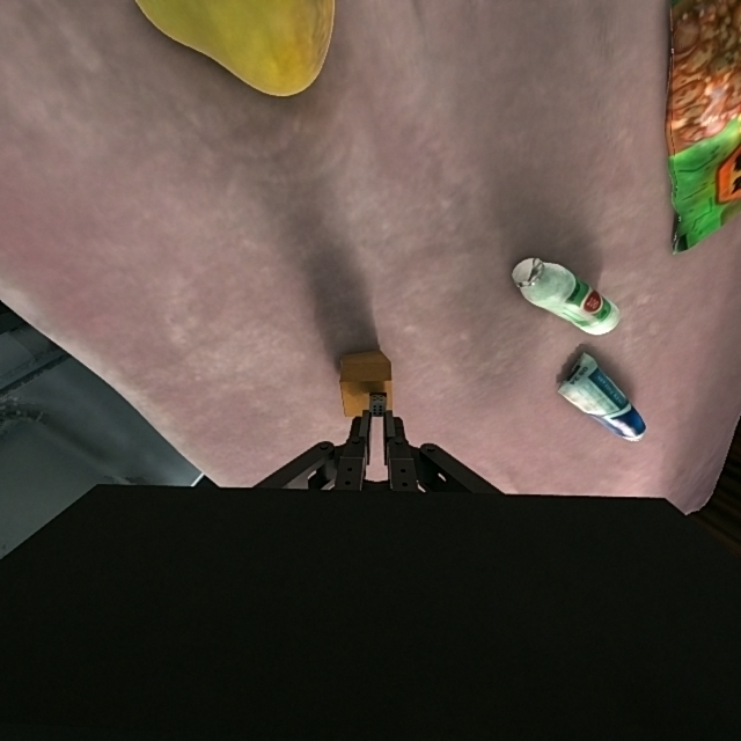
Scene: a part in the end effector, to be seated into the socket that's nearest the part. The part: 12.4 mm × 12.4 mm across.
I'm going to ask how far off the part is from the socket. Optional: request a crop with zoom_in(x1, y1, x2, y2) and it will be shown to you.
zoom_in(320, 340, 440, 460)
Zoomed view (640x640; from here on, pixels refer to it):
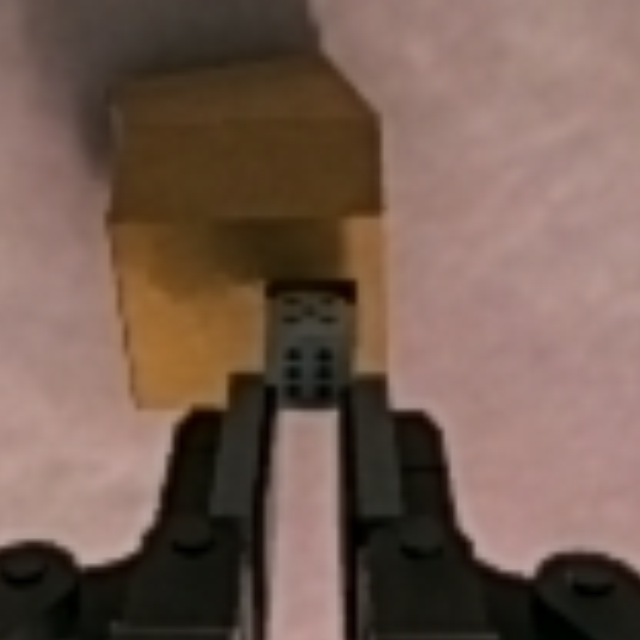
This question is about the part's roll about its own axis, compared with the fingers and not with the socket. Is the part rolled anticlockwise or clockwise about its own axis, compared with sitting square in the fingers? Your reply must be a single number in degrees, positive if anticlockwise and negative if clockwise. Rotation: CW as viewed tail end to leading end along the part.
-1
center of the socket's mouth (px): (310, 314)
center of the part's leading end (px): (309, 331)
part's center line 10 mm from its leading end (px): (308, 364)
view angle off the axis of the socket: 41°
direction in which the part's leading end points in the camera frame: [0.04, -0.35, 0.94]
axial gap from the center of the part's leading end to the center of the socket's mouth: 3.5 mm
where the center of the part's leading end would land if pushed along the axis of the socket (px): (310, 314)
